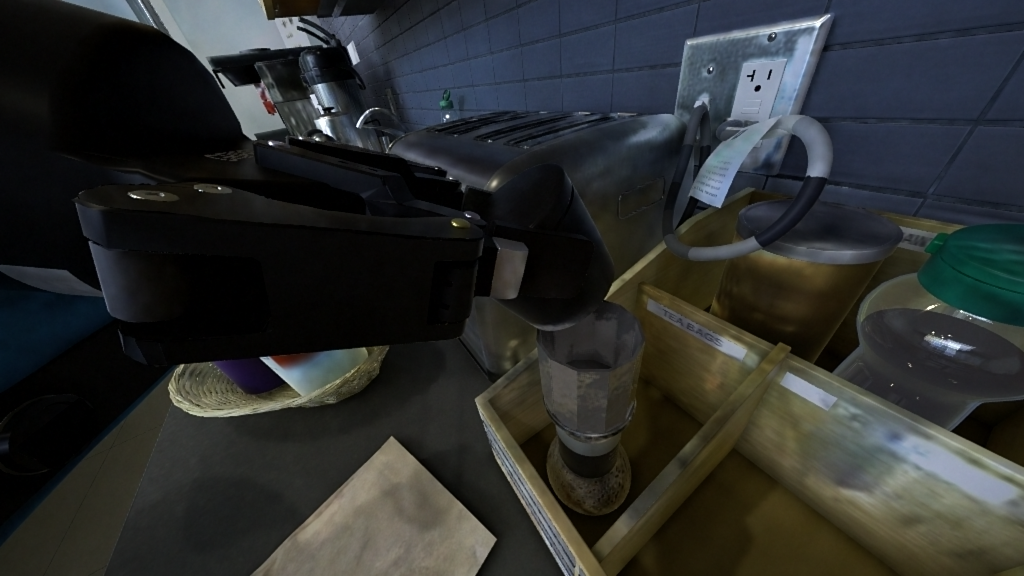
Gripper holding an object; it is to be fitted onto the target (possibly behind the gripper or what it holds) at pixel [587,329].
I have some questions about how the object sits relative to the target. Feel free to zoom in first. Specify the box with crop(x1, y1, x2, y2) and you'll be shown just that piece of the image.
crop(490, 140, 750, 400)
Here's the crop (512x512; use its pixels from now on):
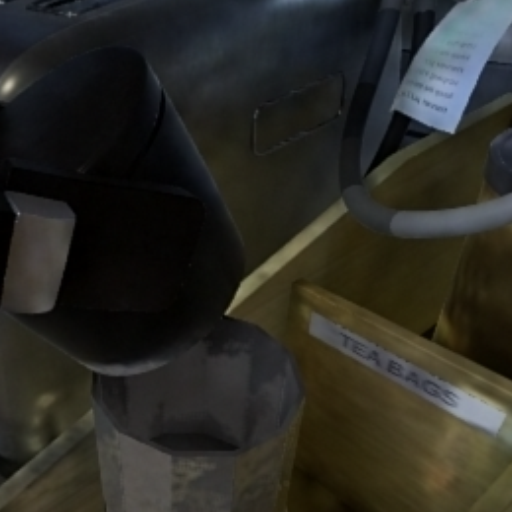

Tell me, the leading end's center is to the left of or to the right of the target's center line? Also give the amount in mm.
left, 10 mm

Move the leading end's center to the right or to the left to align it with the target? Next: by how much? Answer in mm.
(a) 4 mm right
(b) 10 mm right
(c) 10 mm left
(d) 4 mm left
b

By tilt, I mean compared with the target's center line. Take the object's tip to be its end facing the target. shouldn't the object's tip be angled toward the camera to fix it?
yes

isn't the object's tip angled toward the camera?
no

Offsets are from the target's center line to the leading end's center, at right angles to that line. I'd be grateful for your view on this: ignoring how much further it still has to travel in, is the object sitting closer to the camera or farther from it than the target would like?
farther

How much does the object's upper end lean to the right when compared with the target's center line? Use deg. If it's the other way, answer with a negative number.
-29

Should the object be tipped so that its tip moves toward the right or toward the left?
Its tip should move toward the left.
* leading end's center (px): (151, 291)
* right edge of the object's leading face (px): (247, 253)
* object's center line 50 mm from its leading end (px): (26, 148)
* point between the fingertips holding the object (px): (137, 202)
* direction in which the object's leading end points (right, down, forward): [0.62, 0.59, 0.52]
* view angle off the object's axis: 51°
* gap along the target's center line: 13 mm
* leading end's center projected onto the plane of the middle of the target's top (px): (153, 329)
